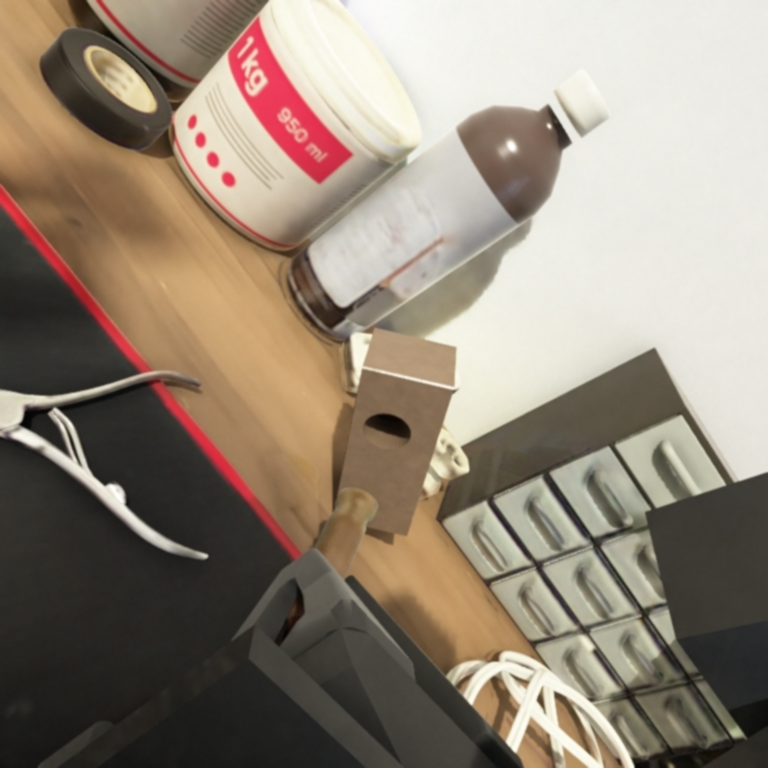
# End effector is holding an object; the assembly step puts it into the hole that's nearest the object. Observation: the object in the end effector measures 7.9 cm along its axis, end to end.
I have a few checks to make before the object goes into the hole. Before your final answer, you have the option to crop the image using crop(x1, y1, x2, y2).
crop(270, 360, 470, 560)
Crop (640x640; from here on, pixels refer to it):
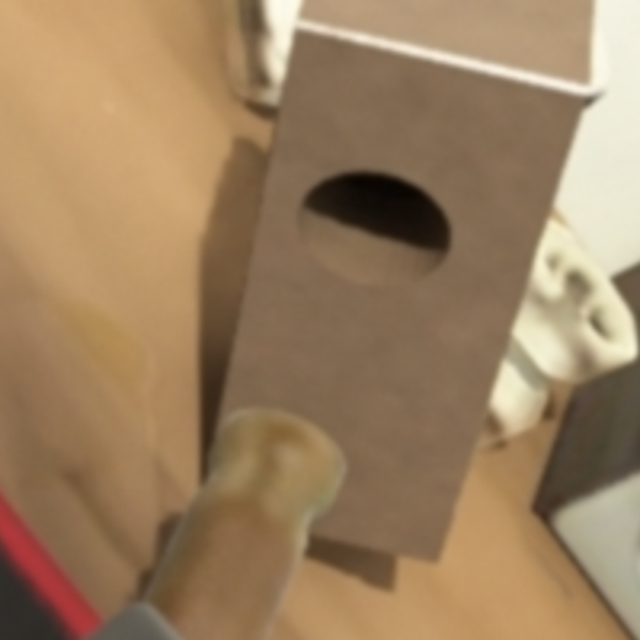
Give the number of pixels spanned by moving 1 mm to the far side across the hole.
5.9
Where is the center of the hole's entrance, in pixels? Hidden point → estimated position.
(373, 229)
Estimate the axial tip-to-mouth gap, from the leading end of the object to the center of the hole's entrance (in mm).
34.9
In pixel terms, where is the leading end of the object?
(285, 445)
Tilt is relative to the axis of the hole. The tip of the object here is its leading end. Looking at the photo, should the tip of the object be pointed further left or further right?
It should be pointed further left.
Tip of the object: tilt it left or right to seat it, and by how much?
Left by 8°
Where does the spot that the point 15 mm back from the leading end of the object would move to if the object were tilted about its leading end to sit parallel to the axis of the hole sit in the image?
(261, 544)
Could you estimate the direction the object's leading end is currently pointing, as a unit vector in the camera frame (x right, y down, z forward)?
[0.28, -0.57, 0.77]
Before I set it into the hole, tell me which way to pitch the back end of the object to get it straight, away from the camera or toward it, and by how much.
Toward the camera by 4°
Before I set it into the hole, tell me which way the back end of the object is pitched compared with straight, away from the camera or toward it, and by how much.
Away from the camera by 4°
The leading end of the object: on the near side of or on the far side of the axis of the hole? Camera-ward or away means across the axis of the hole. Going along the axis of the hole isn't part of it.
Far side
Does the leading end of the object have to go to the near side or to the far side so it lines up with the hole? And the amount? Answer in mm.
5.9 mm to the near side
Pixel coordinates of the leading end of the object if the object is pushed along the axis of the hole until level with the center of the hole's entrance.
(331, 255)
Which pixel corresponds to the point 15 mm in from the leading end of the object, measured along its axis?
(243, 545)
